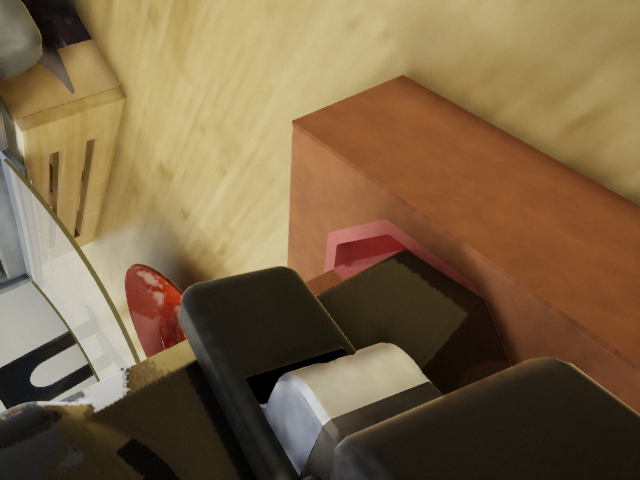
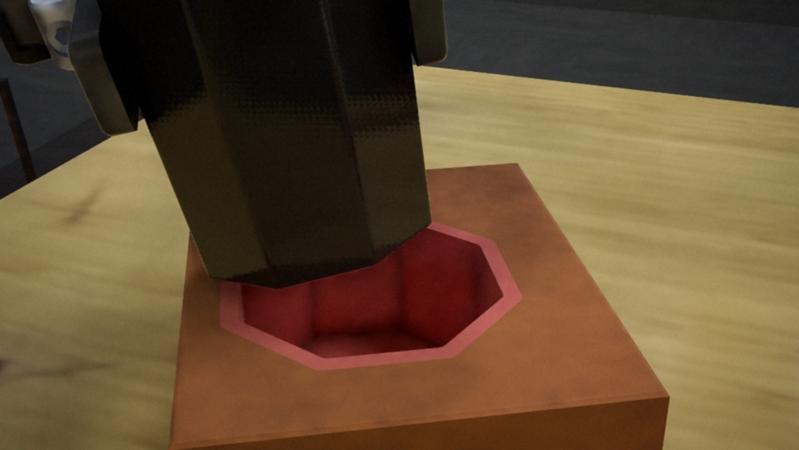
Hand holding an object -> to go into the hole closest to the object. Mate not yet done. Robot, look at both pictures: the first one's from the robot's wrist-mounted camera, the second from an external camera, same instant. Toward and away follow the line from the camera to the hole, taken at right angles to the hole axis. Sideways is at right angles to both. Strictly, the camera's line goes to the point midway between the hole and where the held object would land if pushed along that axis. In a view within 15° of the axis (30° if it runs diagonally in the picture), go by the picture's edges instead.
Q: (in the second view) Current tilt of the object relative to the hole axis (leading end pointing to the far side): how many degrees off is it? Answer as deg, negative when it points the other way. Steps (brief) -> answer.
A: If it were straight, the object would be seen about 62° from end-on
It's seen about 69° from end-on
Its tail end leans 69 - 62 = 7° to the far side, so its leading end points to the near side
Answer: -7
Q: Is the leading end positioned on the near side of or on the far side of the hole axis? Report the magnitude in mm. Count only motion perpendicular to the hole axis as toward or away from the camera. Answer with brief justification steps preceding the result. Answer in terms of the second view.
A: The second view: leading end at (319, 235), hole at (367, 280)
The first view: leading end at (413, 348), hole at (404, 334)
Let g be the gap along the axis, d the offset away from the second view's camera, and s the offset to the right in the second view
s ≈ -10.4 mm
In the second view it looks 10.6 mm out along the axis: 0.86 g + 0.51 d + 0.01 s = 10.6
In the first view it looks 4.0 mm across the axis (down is positive): 0.95 d + 0.3 s = 4.0
Solving: g = 8.0 mm, d = 7.5 mm
Answer: far side, 7.5 mm
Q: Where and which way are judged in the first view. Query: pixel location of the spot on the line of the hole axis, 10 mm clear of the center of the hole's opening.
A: (379, 353)
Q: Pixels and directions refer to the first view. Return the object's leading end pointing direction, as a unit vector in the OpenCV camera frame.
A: [0.65, -0.36, 0.67]
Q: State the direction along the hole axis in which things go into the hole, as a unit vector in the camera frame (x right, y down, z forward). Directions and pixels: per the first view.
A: [0.75, -0.43, 0.51]
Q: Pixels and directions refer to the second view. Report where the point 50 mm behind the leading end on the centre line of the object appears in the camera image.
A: (264, 21)
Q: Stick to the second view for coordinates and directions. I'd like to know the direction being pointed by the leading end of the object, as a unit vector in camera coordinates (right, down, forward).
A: [0.20, 0.91, 0.37]
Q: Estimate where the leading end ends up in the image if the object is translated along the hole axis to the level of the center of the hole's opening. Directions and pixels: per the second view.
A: (321, 266)
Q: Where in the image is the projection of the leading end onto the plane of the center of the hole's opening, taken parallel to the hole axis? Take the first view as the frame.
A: (434, 331)
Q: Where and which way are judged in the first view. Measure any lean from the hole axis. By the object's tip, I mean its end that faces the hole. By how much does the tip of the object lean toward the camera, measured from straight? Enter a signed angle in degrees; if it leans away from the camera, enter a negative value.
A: -12°
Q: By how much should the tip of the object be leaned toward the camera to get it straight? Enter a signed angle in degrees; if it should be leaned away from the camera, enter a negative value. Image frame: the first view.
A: 12°
